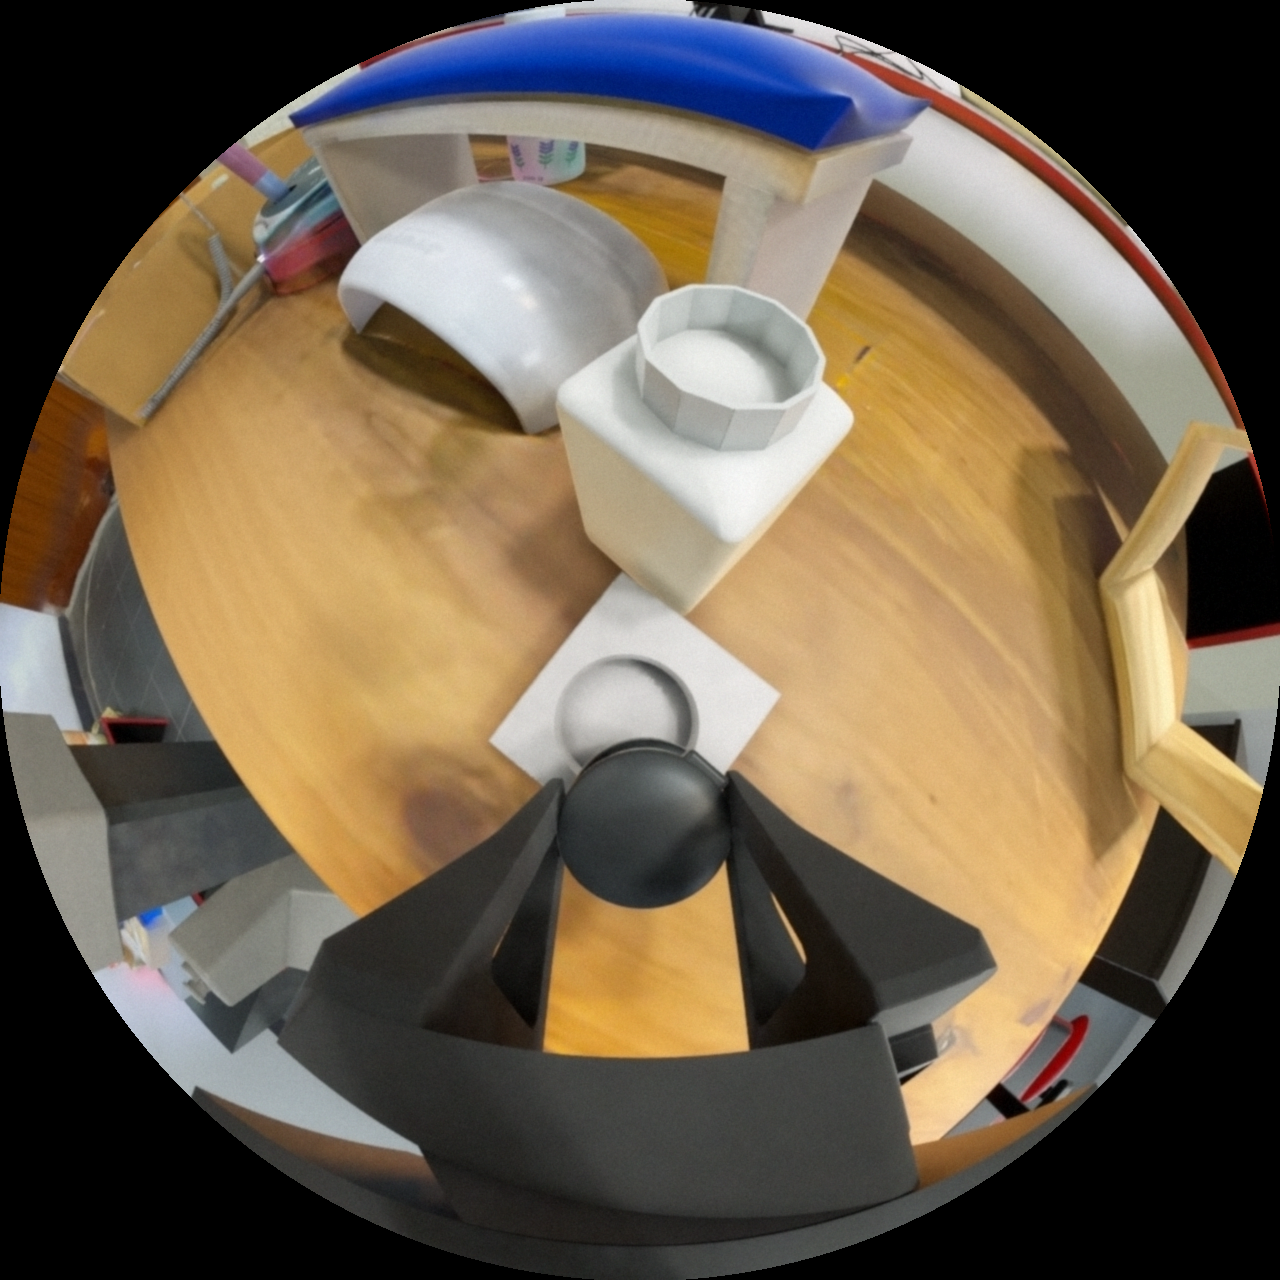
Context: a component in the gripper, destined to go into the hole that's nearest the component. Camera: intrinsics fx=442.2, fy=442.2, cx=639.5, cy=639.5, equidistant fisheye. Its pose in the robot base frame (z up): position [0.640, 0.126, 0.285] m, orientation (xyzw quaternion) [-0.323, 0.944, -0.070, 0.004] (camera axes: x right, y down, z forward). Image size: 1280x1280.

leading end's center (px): [644, 805]
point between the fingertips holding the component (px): [643, 793]
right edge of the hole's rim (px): [699, 724]
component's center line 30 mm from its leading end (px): [650, 833]
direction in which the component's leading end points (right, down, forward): [-0.04, 0.14, 0.99]

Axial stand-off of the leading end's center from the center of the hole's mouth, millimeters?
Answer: Unclear when looking along the axis: probably 1 to 16 mm. A look from the side would settle it.
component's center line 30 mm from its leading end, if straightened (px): [650, 833]
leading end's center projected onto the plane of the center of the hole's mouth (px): [643, 802]
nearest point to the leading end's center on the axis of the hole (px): [626, 725]

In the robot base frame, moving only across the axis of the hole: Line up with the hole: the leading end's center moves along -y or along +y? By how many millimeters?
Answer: -y, 17 mm

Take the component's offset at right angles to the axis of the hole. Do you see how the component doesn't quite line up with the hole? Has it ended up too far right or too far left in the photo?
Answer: It's ended up too far right.

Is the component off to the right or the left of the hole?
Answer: It's off to the right.

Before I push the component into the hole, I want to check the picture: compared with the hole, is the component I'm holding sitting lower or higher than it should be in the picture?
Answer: lower

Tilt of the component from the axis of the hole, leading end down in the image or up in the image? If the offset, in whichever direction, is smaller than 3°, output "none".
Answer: none

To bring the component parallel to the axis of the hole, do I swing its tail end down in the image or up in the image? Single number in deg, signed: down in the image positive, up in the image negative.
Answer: 0

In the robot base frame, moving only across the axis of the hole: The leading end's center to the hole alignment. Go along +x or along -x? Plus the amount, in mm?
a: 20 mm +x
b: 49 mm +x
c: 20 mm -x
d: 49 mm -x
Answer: a

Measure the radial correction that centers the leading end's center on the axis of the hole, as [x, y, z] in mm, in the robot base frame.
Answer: [19.6, -16.6, 0.0]

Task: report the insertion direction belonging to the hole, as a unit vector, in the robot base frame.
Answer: [0.00, 0.00, -1.00]

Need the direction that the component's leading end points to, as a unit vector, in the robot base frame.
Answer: [0.00, 0.00, -1.00]
